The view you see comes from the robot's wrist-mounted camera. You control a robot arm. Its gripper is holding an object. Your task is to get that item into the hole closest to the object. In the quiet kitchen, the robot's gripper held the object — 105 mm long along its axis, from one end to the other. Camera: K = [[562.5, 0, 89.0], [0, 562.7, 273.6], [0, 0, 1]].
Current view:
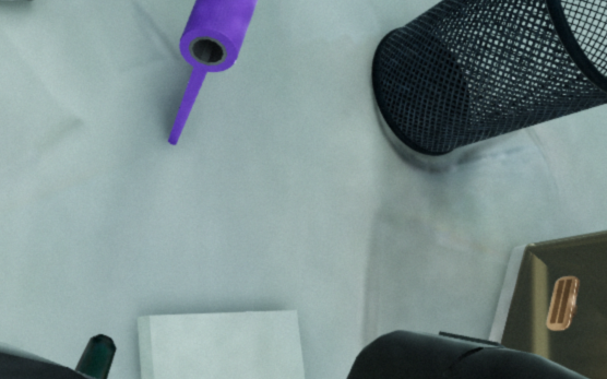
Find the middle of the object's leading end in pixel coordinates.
(105, 336)

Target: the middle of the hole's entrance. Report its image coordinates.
(207, 51)

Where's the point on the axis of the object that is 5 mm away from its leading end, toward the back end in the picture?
(99, 352)

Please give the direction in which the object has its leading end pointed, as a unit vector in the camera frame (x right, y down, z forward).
[0.36, -0.88, 0.30]

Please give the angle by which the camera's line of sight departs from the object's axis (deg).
78 deg

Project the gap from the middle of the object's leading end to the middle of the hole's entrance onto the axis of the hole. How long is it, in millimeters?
110.4 mm

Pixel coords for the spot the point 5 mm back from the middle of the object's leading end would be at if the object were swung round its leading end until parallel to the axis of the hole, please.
(99, 353)

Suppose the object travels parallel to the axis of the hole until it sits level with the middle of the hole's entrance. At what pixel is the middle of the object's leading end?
(216, 41)

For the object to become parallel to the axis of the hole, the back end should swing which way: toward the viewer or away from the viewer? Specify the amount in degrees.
Away, 1 deg

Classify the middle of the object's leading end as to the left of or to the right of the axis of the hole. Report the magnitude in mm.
Right, 1.7 mm

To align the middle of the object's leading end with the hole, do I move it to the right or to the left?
Left

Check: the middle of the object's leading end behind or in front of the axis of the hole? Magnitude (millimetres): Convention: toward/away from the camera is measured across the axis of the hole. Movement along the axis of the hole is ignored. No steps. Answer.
In front, 6.1 mm

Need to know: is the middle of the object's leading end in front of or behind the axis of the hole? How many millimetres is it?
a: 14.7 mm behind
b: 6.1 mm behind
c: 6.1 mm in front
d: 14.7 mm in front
c
